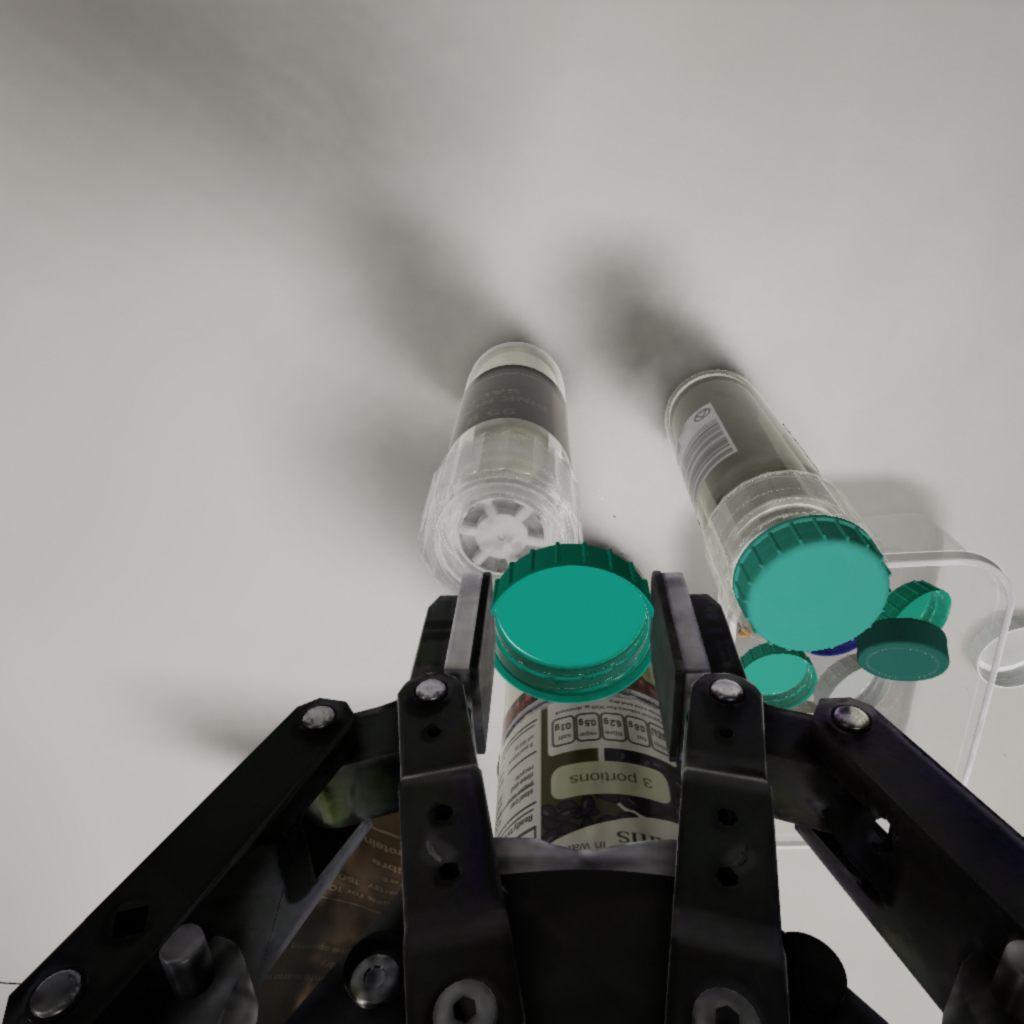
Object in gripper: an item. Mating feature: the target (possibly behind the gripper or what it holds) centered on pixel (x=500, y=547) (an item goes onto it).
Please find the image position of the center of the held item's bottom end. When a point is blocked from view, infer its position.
(570, 606)

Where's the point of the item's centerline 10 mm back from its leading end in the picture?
(571, 633)

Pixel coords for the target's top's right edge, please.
(567, 549)

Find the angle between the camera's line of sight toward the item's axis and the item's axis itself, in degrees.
38.1

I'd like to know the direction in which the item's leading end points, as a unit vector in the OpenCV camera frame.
[0.05, -0.51, 0.86]

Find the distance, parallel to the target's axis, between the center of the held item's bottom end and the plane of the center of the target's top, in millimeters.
31 mm

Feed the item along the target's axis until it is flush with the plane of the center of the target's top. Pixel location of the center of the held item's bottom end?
(566, 540)

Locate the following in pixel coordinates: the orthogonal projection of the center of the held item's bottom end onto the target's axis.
(494, 614)

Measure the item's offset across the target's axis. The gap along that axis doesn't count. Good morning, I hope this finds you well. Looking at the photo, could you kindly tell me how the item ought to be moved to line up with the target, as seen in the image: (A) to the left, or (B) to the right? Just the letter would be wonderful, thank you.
A

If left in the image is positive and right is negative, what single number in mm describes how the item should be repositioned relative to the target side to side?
+18 mm

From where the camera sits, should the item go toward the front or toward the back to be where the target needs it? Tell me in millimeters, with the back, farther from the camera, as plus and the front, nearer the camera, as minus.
+3 mm

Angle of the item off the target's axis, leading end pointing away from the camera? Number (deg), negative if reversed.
-1.3
